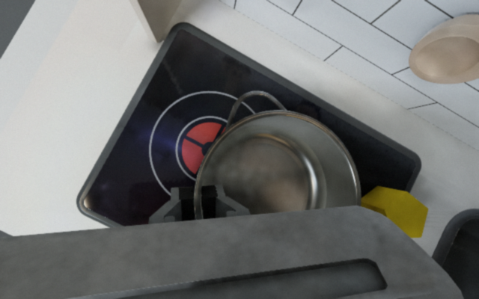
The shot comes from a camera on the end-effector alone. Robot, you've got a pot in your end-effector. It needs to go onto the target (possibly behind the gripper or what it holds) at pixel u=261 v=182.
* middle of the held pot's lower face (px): (260, 191)
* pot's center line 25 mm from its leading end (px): (270, 194)
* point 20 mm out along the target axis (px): (266, 185)
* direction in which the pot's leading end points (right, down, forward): [-0.23, 0.07, 0.97]
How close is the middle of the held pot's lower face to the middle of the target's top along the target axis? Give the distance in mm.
Unclear when looking along the axis: probably 6 to 32 mm. A look from the side would help.
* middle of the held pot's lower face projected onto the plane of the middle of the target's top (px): (257, 189)
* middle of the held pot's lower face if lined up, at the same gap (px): (264, 184)
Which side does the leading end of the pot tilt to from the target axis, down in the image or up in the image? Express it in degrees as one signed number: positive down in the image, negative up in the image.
3
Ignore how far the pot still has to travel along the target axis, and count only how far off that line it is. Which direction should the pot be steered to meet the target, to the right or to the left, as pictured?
It should be steered to the right.
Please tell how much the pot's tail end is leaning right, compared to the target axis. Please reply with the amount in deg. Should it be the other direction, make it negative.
7
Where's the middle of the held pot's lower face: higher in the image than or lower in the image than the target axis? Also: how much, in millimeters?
6.4 mm lower
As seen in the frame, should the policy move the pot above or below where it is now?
Above
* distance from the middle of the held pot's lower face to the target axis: 7.3 mm
